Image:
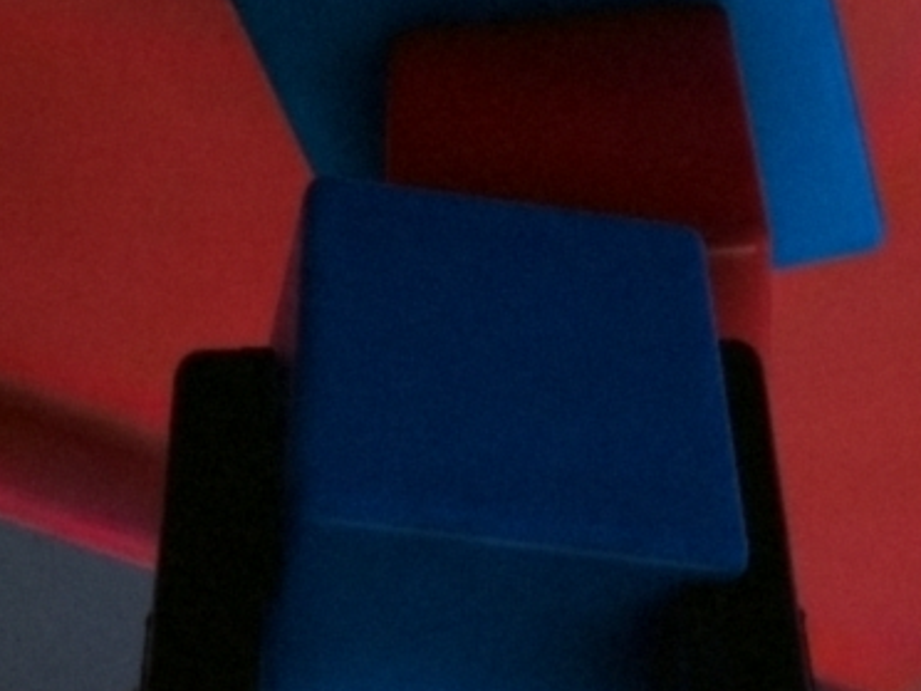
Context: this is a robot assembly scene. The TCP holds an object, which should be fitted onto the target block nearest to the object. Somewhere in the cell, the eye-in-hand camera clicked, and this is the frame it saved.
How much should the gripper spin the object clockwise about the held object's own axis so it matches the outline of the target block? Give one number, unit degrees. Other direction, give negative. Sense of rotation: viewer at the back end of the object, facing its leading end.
-18
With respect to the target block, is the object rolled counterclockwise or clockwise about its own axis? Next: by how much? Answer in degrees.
Clockwise, 18°
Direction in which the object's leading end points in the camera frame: [0.04, -0.69, 0.72]
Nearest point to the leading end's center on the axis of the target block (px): (587, 394)
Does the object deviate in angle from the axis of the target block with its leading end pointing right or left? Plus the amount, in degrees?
0°
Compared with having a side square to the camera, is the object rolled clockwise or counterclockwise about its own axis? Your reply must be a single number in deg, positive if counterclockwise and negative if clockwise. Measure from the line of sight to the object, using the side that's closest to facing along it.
-13
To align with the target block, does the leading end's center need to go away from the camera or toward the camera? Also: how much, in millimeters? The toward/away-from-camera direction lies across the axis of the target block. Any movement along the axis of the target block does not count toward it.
Away, 9.1 mm
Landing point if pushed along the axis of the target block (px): (464, 305)
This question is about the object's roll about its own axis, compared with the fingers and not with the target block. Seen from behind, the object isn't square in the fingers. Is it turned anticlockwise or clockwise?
clockwise
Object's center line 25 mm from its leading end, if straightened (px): (471, 596)
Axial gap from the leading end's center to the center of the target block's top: 1.6 mm
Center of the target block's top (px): (586, 378)
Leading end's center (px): (465, 321)
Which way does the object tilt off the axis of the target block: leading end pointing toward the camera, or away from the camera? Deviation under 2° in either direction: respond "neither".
Toward
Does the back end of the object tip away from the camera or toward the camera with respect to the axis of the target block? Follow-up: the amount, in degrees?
Away, 3°
